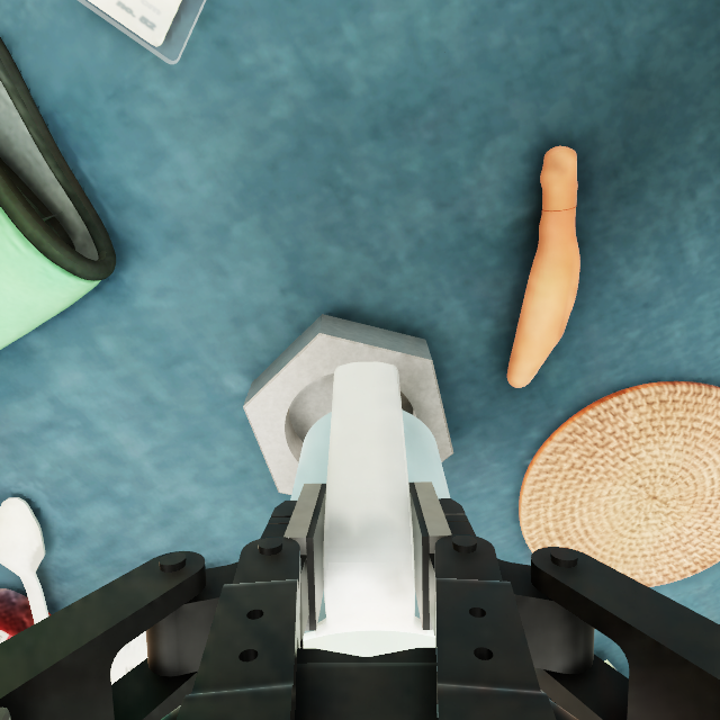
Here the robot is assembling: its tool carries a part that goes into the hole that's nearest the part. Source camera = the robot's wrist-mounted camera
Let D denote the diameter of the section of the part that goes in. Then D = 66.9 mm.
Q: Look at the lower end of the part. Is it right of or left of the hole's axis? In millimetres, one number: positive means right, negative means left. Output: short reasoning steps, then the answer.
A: Leading end at (369, 450), hole at (350, 431)
Gap along the axis ≈ 18.1 mm
Pushed straight in, it lands at (368, 430)
Its miss has a component of 17.3 px right
Scale that way ≈ 1.95 px/mm
Offset = 17.3 / 1.95 = 8.9 mm
Answer: 8.9

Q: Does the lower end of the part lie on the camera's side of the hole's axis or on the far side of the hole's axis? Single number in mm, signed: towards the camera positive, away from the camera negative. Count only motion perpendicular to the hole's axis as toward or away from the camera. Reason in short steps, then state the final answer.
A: Leading end at (369, 450), hole at (350, 431)
Gap along the axis ≈ 18.1 mm
Pushed straight in, it lands at (368, 430)
Its miss has a component of 0.1 px towards the camera
Scale that way ≈ 1.65 px/mm
Offset = 0.1 / 1.65 = 0.1 mm
Answer: 0.1

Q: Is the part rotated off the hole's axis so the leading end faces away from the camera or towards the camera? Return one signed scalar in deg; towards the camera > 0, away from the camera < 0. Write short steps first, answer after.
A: If it were straight, the part would be seen about 35° from end-on
It's seen about 47° from end-on
Its back end leans 47 - 35 = 12° away from the camera, so its leading end points towards the camera
Answer: 12

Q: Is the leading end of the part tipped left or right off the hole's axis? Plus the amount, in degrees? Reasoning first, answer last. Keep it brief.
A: Leading end at (369, 450)
50 mm back along its center line: (370, 541)
If it were straight, that would be at (373, 524)
The difference has a component of 3.0 px left
At about 2.49 px/mm, that's 3.0 / 2.49 = 1.2 mm
Its back end leans asin(1.2 / 50) = 1° that way, so its leading end points right
Answer: right, 1°

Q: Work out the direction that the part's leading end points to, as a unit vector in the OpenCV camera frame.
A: [0.01, -0.60, 0.80]

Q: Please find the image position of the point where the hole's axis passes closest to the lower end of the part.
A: (350, 451)

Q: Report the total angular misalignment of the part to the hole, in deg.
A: 12°
